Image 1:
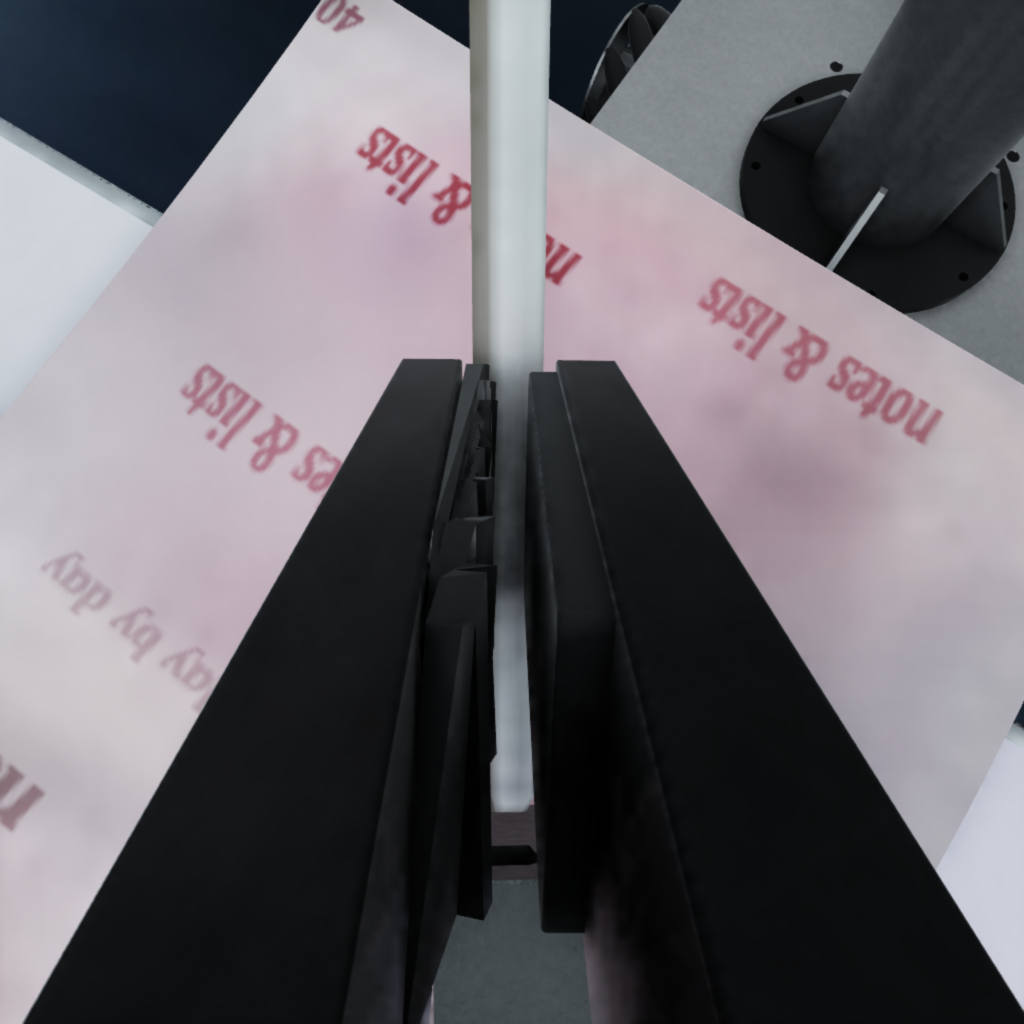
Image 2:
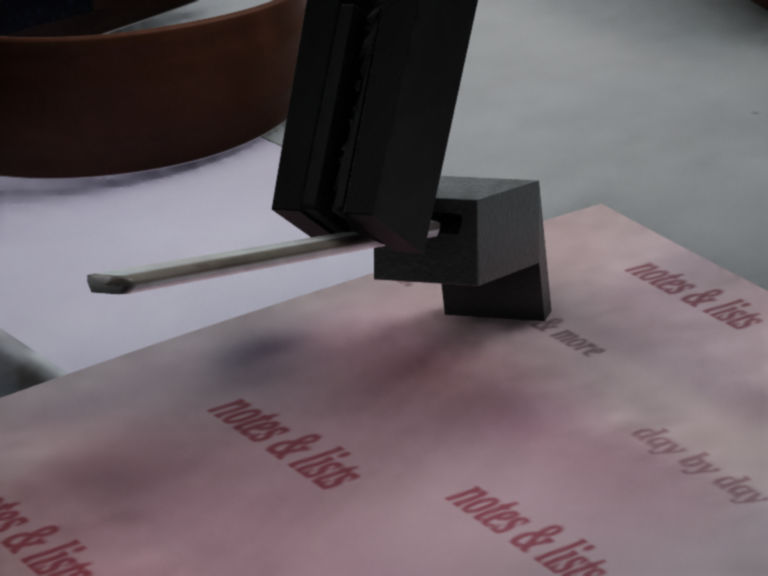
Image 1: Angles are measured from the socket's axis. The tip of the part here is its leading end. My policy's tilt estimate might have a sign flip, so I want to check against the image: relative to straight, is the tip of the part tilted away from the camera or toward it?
The tip is tilted away from the camera.

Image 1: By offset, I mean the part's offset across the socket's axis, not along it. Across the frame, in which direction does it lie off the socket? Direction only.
right
